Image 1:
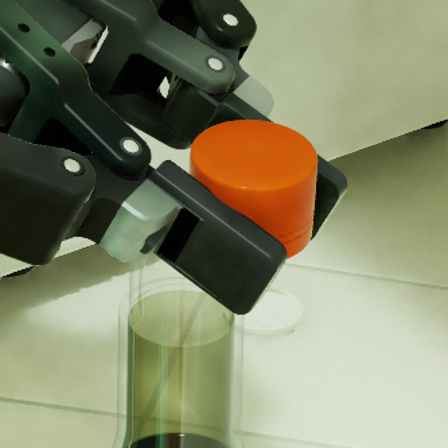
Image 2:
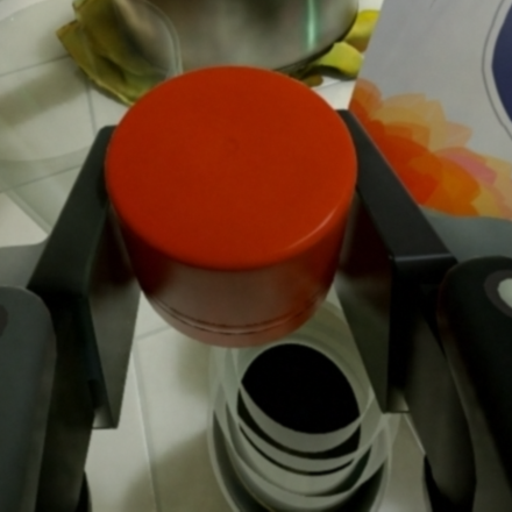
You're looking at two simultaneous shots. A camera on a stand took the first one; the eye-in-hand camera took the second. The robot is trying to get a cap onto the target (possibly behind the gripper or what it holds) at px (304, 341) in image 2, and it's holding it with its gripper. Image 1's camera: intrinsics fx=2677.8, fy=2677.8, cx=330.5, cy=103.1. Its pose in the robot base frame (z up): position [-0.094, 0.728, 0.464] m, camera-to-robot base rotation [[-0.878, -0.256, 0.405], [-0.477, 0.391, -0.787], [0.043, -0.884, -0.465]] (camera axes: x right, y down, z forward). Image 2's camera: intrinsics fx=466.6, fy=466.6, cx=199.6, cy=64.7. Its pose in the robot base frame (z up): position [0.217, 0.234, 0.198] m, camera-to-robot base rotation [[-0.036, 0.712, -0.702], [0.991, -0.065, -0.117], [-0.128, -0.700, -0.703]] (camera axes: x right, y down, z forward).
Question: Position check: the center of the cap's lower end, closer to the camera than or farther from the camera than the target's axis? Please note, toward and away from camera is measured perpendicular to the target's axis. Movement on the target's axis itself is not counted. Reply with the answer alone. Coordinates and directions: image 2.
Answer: farther
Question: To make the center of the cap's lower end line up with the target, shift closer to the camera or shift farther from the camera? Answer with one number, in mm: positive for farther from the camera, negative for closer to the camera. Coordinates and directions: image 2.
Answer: -13.2
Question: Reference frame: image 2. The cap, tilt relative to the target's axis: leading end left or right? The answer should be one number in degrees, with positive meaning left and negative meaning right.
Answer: 3
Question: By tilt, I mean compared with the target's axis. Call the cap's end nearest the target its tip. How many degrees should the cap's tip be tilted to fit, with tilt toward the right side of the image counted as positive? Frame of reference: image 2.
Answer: 3°
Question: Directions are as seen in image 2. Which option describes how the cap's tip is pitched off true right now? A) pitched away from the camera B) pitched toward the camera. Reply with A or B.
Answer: B
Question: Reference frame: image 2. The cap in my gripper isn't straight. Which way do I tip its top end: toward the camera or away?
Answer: Toward the camera.
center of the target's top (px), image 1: [182, 251]
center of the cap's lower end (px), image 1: [248, 228]
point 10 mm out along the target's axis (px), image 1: [183, 216]
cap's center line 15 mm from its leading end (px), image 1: [252, 178]
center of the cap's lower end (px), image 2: [233, 236]
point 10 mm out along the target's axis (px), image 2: [306, 319]
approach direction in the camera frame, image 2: [0.13, 0.70, 0.70]
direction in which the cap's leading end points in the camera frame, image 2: [0.08, 0.75, 0.66]
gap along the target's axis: 6.0 mm
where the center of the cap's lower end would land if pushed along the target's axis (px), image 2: [235, 252]
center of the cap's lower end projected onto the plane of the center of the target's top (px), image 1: [247, 249]
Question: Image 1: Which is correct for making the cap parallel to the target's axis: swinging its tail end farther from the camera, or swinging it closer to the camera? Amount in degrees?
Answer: 4° farther
